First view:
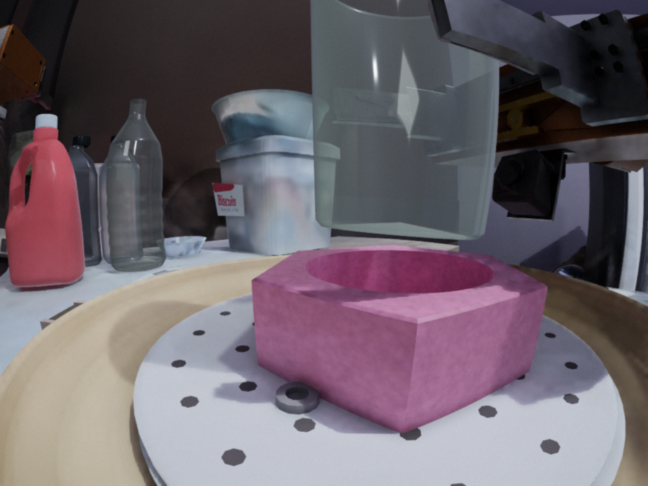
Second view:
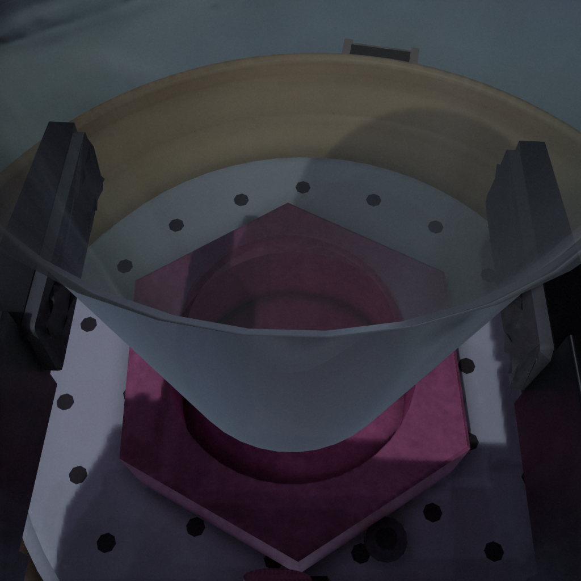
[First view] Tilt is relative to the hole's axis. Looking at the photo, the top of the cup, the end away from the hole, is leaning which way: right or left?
right
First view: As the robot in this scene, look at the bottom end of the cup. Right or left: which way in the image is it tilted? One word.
left
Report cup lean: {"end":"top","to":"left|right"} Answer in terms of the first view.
{"end":"top","to":"right"}
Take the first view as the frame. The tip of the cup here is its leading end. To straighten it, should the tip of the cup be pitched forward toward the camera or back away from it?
The tip should be pitched back away from the camera.
